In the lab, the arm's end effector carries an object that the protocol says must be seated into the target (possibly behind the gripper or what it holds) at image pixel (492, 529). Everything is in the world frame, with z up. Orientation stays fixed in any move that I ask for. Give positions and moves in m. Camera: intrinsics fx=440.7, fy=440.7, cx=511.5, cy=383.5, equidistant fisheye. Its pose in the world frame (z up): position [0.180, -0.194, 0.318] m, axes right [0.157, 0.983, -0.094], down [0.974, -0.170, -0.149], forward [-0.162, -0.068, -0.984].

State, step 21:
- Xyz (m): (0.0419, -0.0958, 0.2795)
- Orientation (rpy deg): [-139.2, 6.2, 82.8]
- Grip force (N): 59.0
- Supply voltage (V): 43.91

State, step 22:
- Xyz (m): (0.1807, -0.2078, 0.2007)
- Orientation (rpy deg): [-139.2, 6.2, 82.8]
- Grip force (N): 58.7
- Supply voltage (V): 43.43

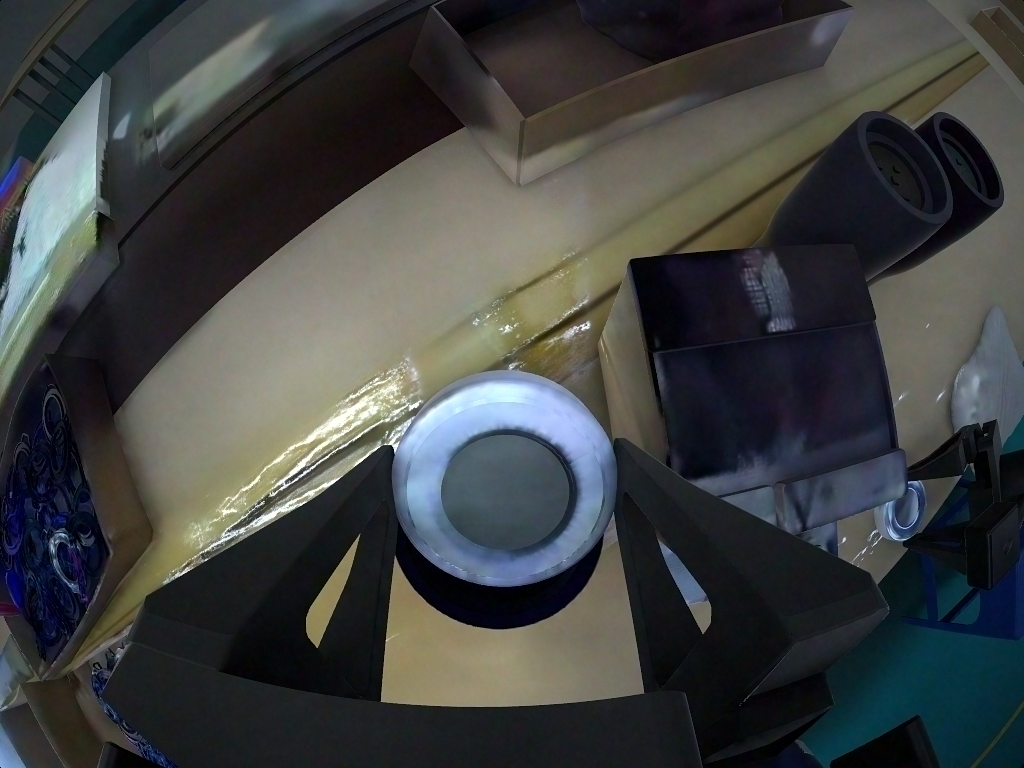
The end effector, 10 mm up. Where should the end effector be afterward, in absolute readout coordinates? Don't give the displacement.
(0.1807, -0.2078, 0.2107)

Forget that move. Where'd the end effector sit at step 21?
(0.0419, -0.0958, 0.2795)

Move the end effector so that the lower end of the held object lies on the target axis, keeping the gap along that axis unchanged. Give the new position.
(0.1995, -0.2171, 0.2007)
